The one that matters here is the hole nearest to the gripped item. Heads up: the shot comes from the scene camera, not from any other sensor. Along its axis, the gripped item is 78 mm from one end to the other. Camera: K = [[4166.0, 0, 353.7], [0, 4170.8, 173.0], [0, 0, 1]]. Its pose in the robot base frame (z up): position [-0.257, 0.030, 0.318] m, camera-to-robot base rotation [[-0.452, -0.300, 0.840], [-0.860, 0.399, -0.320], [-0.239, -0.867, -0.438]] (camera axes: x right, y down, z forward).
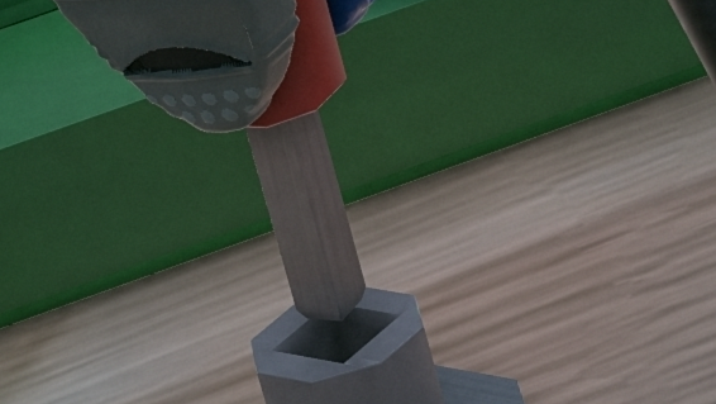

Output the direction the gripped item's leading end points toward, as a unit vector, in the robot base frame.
[0.00, 0.01, -1.00]
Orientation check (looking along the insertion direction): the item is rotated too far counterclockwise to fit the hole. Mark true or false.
True
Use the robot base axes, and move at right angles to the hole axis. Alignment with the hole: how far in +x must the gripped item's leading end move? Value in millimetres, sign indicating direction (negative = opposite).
-2.5
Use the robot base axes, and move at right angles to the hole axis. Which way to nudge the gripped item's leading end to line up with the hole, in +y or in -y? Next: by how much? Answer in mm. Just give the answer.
+y, 1.6 mm
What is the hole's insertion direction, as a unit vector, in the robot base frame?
[0.00, 0.00, -1.00]
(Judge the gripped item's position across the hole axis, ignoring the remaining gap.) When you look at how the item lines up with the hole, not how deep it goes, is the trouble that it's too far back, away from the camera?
Yes
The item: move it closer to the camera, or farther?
Closer
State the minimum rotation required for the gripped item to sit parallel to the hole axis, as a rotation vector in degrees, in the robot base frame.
[0, 0, 0]
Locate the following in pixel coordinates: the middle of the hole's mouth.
(336, 332)
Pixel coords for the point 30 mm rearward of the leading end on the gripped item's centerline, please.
(282, 122)
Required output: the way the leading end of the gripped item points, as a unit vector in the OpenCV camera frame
[0.23, 0.87, 0.44]
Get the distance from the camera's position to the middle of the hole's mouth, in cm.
58.1 cm
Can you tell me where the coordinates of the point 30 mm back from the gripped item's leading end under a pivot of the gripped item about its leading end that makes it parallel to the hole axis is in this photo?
(281, 122)
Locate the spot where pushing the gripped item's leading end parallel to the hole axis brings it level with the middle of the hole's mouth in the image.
(337, 322)
